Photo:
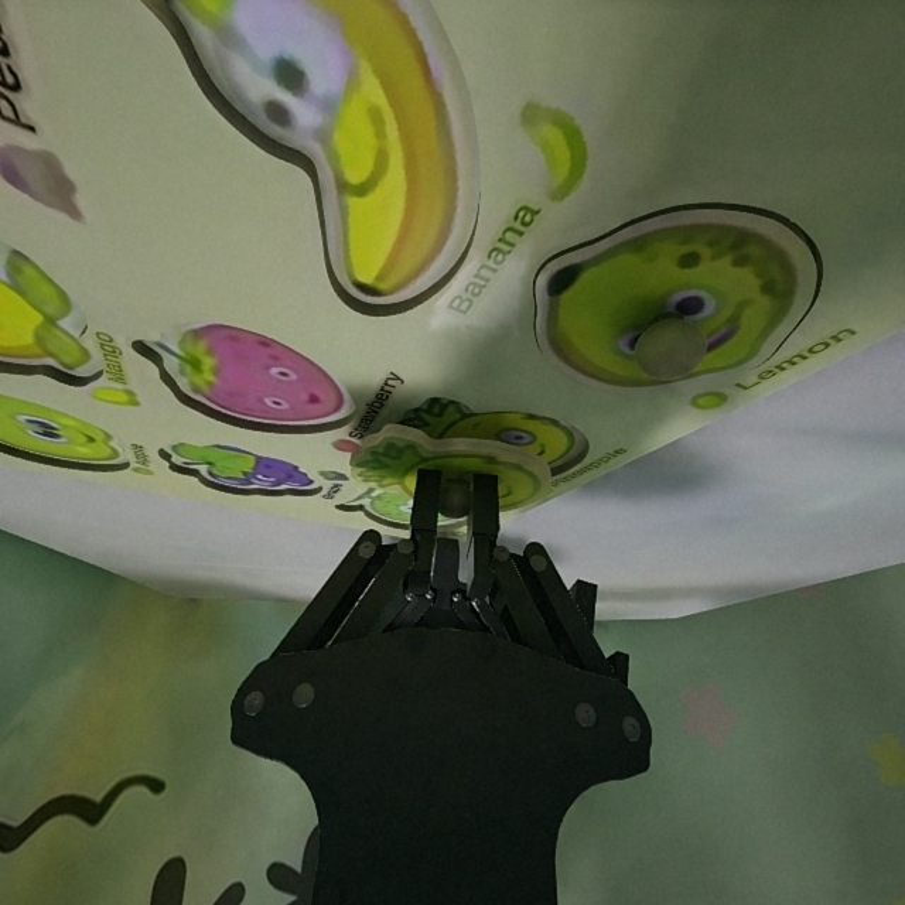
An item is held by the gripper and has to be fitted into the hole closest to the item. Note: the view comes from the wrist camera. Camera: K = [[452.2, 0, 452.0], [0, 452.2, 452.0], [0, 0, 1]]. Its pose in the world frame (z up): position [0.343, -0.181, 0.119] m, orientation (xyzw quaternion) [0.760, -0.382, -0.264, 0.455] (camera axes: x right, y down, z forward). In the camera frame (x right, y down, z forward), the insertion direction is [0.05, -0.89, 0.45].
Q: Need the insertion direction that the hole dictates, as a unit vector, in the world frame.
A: [0.00, 0.00, -1.00]
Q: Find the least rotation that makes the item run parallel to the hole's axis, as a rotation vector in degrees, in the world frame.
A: [1, 0, 0]
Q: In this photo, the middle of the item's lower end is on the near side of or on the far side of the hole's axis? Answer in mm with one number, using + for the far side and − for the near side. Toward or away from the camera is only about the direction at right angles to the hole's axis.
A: 2.4
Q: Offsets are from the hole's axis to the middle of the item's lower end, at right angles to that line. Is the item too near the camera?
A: No
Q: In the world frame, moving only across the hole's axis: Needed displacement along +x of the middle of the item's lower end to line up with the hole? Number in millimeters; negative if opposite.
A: 8.6
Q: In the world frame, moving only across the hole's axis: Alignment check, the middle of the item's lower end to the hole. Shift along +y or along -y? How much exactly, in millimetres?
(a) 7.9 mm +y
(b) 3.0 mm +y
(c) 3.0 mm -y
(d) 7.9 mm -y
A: d
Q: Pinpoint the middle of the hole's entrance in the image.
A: (488, 448)
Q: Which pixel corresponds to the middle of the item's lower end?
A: (451, 470)
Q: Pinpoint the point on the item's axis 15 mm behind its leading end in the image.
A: (448, 514)
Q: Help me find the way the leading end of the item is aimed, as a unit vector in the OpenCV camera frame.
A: [0.06, -0.89, 0.46]
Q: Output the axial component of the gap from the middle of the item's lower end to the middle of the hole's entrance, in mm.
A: 7.2 mm
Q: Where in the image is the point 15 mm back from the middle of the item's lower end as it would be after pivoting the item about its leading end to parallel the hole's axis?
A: (448, 515)
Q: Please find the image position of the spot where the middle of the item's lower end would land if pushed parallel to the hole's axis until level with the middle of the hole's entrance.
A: (452, 450)
